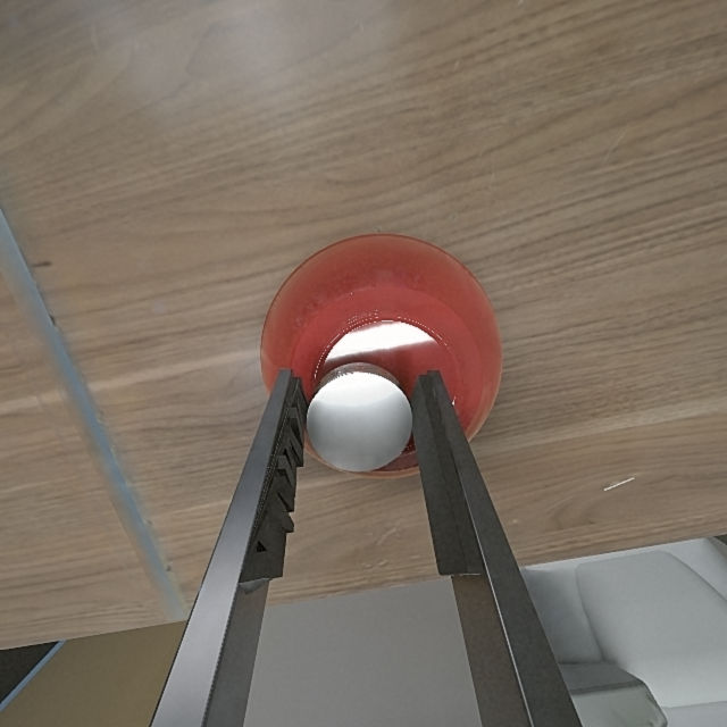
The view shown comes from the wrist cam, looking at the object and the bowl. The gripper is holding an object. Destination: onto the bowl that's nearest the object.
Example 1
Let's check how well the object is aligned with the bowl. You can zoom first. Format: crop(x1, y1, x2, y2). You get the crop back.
crop(150, 170, 480, 500)
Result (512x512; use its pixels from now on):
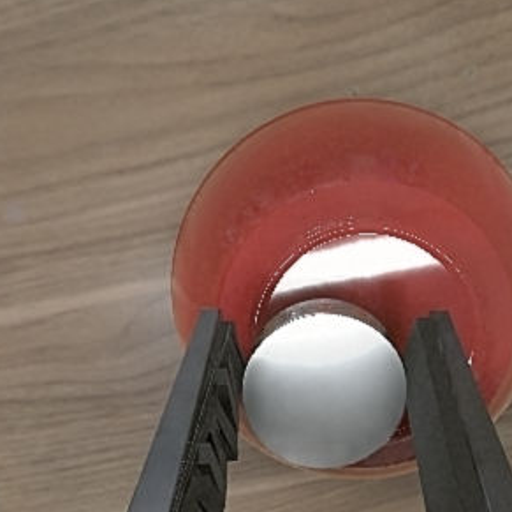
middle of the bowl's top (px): (365, 338)
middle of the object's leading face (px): (323, 372)
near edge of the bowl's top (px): (358, 231)
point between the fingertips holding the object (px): (325, 342)
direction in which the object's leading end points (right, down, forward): [-0.05, -0.20, 0.98]
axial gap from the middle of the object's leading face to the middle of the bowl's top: 11 mm
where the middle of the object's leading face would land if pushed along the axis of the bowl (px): (325, 356)
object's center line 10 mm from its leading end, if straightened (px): (322, 389)
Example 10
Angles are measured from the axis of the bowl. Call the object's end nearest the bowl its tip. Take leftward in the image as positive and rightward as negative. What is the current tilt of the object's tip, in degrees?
4°
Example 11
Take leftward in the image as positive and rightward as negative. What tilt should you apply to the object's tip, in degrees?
-4°
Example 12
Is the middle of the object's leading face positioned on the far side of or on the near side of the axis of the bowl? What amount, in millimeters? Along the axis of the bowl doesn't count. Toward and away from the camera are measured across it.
far side, 4 mm
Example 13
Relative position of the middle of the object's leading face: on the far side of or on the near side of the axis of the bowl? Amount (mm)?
far side, 4 mm
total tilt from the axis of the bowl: 4 degrees
